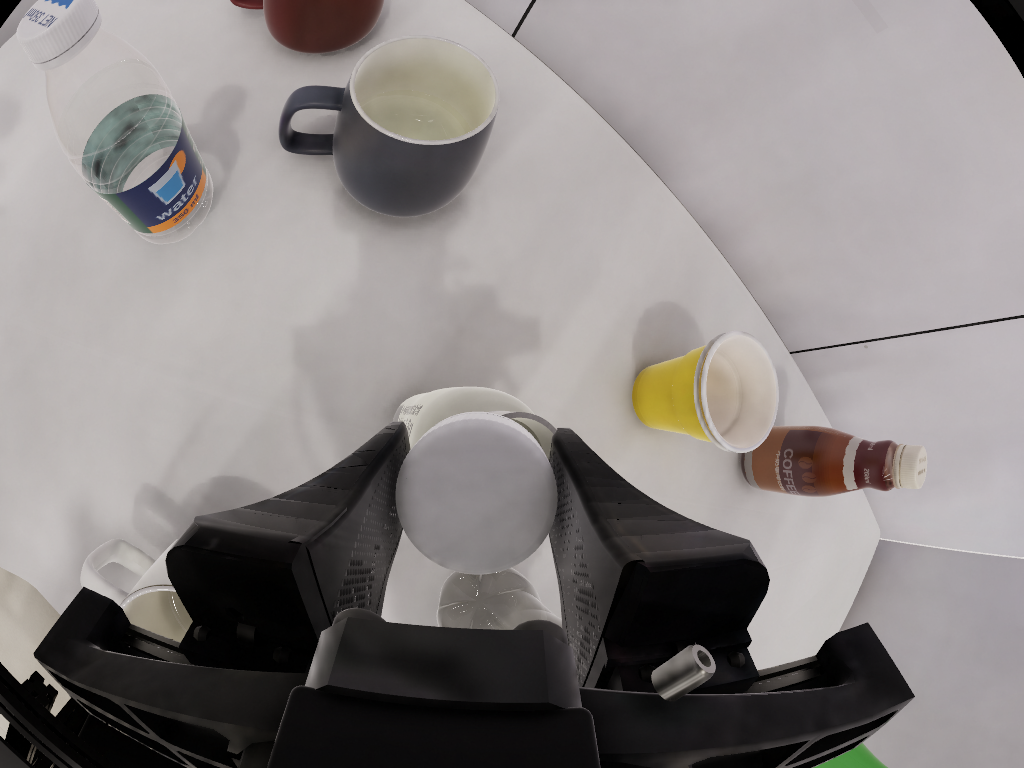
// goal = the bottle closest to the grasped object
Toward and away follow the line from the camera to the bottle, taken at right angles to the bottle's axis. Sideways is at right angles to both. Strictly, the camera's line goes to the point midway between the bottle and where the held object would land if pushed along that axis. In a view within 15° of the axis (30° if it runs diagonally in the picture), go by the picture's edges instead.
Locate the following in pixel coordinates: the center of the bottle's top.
(519, 468)
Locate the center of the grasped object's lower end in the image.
(478, 483)
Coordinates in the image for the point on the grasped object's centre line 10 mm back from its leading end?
(476, 493)
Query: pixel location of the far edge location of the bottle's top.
(565, 486)
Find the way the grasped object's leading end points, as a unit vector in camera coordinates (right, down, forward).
[-0.05, -0.01, 1.00]
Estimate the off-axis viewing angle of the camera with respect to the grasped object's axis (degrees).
14
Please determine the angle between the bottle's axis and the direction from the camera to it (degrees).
23
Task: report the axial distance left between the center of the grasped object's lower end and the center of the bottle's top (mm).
8.7
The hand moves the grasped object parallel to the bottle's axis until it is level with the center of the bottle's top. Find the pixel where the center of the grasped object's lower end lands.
(469, 479)
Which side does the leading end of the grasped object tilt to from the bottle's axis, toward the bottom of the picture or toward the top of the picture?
up
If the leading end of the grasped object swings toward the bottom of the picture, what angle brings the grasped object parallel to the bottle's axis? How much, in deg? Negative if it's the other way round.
+11
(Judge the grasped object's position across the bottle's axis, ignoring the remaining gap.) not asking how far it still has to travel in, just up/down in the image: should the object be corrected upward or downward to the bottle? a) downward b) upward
b
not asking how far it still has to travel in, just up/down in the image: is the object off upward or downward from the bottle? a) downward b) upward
a
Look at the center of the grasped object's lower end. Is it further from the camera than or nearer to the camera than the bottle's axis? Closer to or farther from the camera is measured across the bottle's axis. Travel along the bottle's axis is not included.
nearer
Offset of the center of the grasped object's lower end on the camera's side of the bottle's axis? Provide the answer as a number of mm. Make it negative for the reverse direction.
+12.9
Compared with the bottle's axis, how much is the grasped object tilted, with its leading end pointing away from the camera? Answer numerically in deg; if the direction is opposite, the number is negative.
+15
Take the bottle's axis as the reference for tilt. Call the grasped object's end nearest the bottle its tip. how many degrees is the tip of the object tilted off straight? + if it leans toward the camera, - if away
-15°
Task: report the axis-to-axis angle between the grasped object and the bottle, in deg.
19
